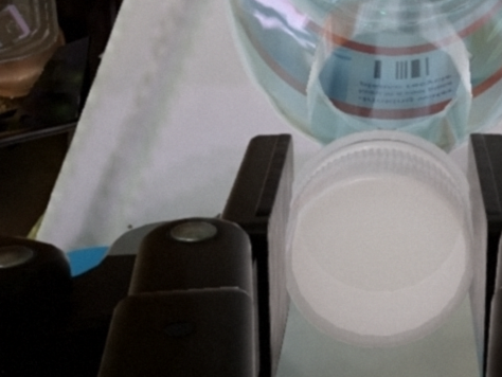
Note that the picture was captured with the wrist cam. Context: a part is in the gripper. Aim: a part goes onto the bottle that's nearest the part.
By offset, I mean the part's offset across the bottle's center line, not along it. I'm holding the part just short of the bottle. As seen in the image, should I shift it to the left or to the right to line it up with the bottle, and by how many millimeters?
To the right, 0.6 mm
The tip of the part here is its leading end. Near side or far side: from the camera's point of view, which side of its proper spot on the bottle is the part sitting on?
Far side
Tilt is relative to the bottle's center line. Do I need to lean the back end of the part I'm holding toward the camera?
No.
